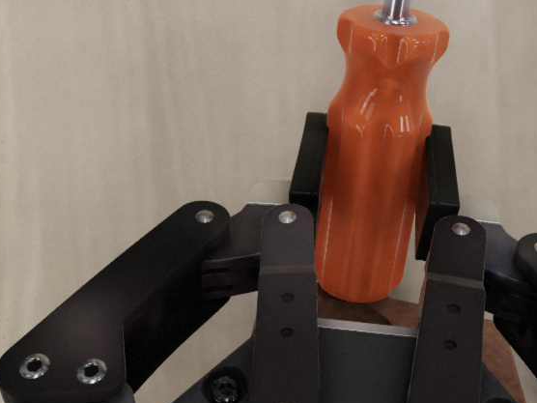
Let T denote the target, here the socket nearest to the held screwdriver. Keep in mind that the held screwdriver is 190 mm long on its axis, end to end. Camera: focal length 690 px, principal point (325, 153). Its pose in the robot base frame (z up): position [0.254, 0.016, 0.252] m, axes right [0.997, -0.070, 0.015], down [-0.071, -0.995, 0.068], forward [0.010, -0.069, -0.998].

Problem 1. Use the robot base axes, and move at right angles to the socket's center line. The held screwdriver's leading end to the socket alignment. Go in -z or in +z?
+z
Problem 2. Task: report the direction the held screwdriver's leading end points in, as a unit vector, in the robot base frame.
[-0.16, -0.90, -0.41]
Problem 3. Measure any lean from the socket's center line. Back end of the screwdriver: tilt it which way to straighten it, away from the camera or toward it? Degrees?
Away from the camera, 4.5°
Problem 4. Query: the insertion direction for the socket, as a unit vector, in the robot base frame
[-0.27, -0.90, -0.35]
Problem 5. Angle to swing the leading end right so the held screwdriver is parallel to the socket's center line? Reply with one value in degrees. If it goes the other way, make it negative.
-5.7
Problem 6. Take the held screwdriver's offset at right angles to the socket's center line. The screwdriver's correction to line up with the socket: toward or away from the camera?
Toward
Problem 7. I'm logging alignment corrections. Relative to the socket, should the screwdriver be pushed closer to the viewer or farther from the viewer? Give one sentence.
It should be pushed closer to the viewer.
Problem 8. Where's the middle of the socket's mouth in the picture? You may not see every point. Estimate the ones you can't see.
(348, 337)
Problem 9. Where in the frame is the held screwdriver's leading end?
(354, 280)
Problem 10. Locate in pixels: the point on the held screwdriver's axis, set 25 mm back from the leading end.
(364, 214)
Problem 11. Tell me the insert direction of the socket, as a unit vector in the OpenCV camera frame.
[-0.21, 0.89, 0.41]
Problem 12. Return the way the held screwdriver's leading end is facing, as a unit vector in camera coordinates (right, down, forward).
[-0.10, 0.88, 0.46]
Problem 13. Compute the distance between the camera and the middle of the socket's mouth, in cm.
20.6 cm
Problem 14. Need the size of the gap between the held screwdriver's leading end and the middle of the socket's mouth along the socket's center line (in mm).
3.9
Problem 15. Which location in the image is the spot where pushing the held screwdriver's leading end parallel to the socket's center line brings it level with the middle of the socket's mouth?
(351, 290)
